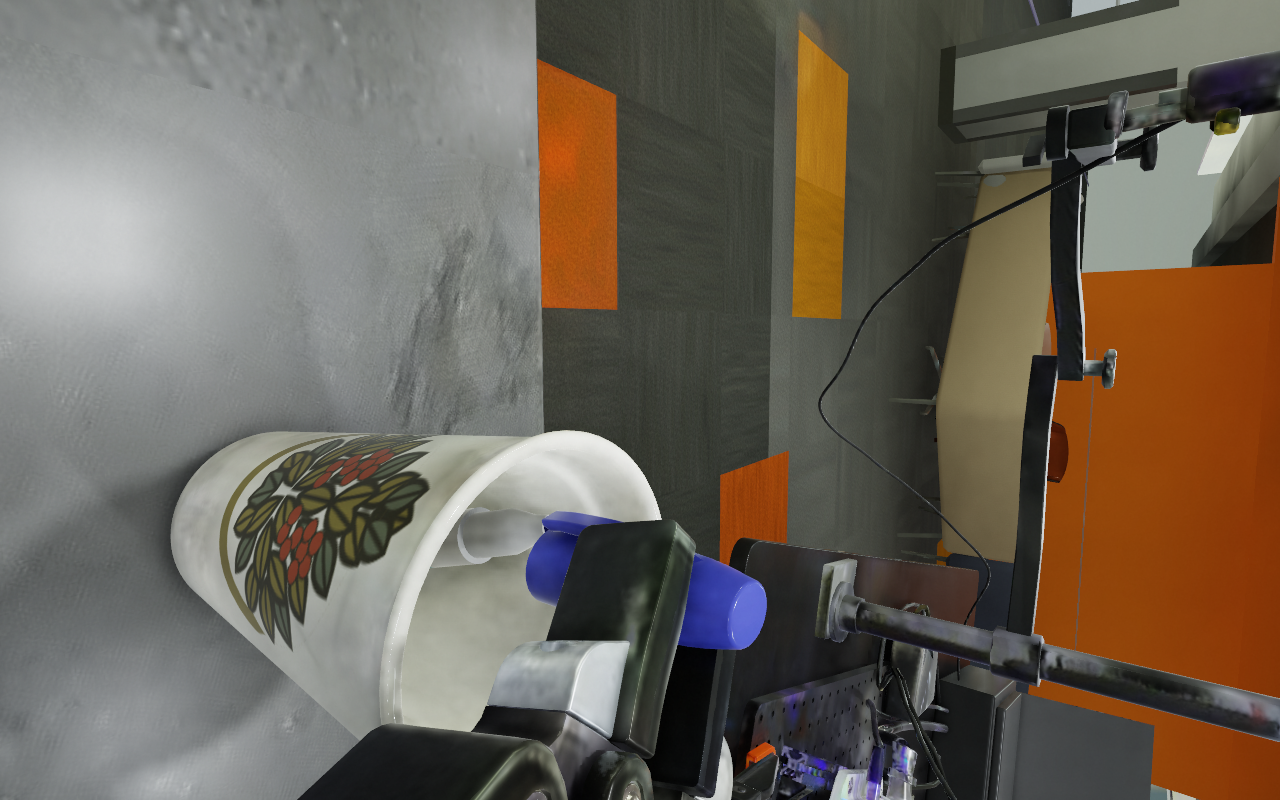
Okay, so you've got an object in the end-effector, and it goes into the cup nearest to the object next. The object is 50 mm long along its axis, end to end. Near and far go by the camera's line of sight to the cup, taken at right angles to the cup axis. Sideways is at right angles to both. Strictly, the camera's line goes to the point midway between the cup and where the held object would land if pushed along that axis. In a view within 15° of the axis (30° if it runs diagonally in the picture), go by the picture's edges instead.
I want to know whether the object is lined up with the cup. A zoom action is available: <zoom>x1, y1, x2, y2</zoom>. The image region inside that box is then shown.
<zoom>110, 80, 830, 800</zoom>
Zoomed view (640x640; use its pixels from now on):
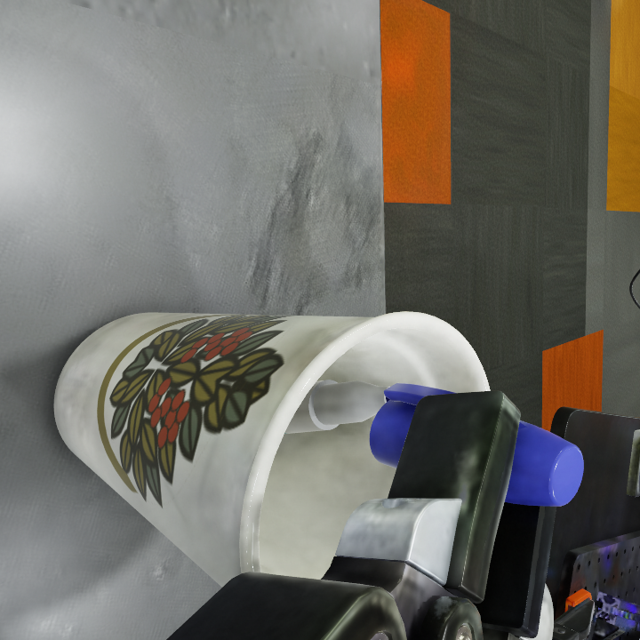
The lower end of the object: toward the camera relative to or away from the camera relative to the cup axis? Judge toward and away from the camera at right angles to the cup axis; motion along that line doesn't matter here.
toward
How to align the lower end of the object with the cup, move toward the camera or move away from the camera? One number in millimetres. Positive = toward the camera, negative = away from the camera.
-12
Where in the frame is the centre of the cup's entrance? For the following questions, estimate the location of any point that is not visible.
(400, 482)
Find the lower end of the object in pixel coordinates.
(396, 429)
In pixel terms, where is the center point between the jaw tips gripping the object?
(495, 430)
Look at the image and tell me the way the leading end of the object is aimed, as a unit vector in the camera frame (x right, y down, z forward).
[-0.76, -0.02, 0.65]
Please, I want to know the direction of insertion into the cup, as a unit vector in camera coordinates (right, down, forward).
[-0.80, -0.06, 0.60]
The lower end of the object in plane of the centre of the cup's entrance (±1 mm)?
no
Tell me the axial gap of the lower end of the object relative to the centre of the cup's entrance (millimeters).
4 mm
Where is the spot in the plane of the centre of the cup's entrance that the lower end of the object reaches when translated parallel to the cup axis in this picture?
(386, 426)
